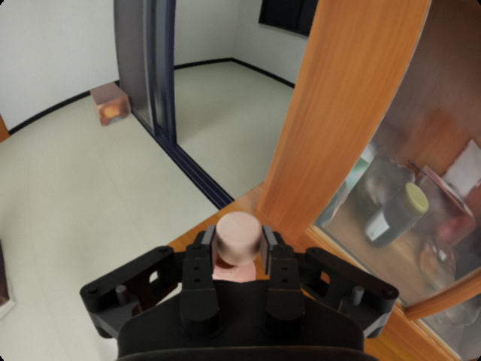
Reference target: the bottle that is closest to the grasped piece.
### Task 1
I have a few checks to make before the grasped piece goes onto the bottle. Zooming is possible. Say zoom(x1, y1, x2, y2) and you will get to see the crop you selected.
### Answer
zoom(190, 200, 290, 300)
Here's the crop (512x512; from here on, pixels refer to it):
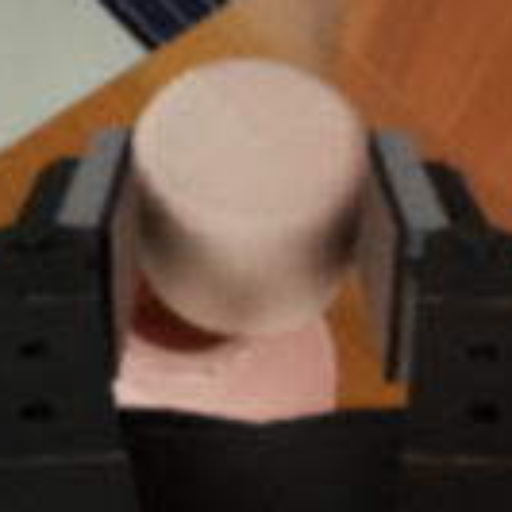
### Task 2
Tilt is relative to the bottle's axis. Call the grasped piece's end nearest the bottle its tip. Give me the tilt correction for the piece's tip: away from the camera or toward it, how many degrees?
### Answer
Away from the camera, 8.2°
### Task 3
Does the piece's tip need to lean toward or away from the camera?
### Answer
It needs to lean away from the camera.
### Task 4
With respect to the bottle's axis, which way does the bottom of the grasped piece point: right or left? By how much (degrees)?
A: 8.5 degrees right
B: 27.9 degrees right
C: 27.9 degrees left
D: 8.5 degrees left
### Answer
A
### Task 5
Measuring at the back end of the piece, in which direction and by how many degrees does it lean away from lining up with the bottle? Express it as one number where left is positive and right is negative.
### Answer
+8.5°
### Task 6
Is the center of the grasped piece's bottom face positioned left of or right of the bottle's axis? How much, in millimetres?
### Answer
right, 8.2 mm
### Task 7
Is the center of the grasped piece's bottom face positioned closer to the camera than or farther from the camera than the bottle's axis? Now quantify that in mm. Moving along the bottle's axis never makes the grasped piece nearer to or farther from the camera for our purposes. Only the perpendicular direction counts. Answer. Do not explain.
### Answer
farther, 4.2 mm
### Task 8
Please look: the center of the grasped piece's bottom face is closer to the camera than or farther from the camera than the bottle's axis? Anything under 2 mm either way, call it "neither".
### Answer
farther
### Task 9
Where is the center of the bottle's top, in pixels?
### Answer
(185, 277)
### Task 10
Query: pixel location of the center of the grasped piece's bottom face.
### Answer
(248, 244)
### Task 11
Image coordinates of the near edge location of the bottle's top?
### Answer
(161, 359)
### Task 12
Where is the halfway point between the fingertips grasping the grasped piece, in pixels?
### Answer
(250, 206)
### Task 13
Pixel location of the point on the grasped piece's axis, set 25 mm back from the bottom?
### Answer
(251, 147)
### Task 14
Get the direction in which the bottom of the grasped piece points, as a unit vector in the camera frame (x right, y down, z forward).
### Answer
[-0.03, 0.79, 0.61]
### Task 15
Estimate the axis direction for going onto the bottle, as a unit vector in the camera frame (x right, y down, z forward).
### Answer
[-0.14, 0.67, 0.73]
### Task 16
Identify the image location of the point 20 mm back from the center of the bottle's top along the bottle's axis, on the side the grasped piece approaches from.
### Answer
(196, 229)
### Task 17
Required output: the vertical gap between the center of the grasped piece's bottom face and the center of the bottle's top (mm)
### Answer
10.5 mm
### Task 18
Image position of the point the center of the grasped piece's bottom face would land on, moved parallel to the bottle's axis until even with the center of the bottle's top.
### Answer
(239, 268)
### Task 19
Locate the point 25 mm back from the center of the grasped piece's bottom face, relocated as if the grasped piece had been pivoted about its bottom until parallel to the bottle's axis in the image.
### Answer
(271, 173)
